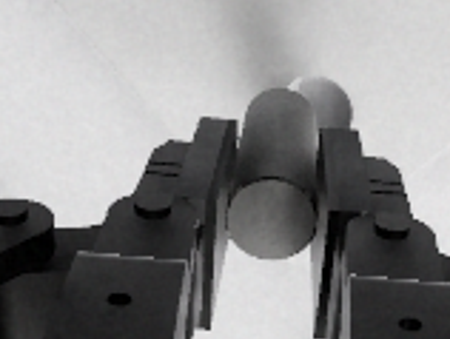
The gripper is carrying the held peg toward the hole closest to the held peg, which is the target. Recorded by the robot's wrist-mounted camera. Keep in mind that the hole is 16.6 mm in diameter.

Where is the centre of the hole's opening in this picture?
[316, 111]
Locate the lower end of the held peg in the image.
[280, 121]
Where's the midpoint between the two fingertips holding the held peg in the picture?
[274, 188]
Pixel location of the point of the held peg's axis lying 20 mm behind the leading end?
[277, 155]
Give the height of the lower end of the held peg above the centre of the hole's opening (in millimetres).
10.9
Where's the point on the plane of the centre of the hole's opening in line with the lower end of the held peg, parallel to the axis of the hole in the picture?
[295, 107]
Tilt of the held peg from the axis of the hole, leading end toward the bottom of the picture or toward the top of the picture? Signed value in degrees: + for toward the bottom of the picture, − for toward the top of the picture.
-2
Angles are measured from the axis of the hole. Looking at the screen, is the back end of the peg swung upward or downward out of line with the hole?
downward
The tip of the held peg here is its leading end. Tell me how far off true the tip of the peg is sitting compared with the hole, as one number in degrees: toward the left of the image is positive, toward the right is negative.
16°
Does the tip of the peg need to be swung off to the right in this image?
Yes.
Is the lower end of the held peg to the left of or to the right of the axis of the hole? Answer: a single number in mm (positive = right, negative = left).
-5.0
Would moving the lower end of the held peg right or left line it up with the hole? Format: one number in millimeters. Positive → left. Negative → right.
-5.0
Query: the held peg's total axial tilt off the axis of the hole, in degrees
17
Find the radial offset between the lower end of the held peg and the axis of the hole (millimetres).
5.0
